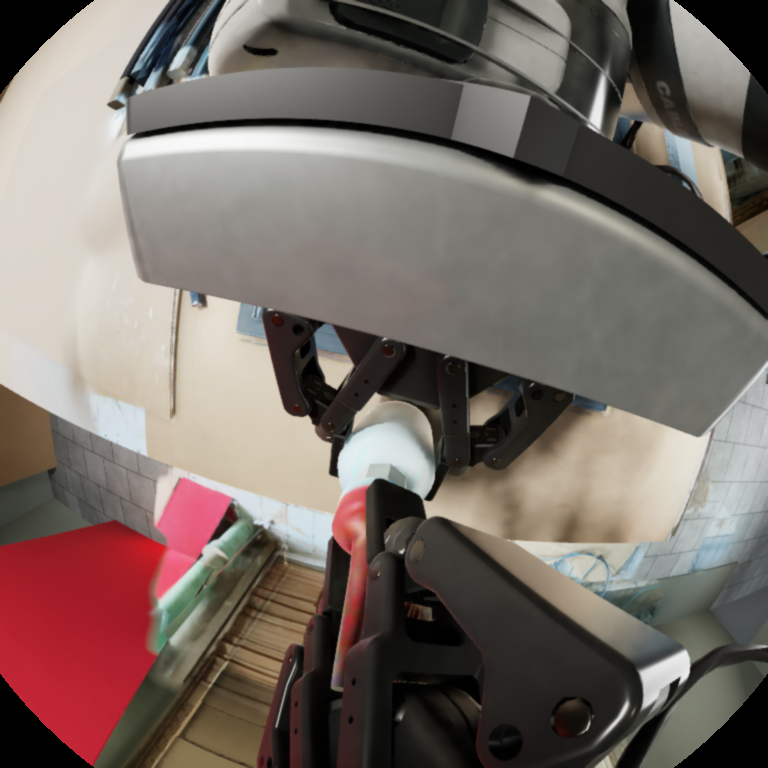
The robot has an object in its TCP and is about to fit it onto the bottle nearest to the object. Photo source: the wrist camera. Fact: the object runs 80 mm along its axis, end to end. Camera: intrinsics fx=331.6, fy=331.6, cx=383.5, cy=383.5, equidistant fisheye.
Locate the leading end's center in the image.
x=375, y=506
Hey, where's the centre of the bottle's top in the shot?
x=378, y=501
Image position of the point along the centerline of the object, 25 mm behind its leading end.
x=367, y=548
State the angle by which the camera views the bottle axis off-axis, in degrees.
30
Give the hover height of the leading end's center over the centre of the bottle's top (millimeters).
8.8
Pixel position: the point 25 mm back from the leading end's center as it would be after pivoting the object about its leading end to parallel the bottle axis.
x=366, y=541
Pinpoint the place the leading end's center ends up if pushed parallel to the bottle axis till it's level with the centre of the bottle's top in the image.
x=377, y=497
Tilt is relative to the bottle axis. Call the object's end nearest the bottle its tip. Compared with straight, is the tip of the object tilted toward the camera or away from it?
The tip is tilted 8° toward the camera.
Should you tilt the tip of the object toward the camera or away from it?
away
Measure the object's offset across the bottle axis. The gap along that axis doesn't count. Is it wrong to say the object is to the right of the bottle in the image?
Yes
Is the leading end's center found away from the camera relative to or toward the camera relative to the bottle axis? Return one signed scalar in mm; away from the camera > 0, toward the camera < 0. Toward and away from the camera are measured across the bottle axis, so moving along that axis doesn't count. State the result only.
-2.0
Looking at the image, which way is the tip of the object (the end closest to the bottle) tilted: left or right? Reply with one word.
left
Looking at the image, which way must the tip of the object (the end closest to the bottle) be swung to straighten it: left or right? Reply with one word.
right
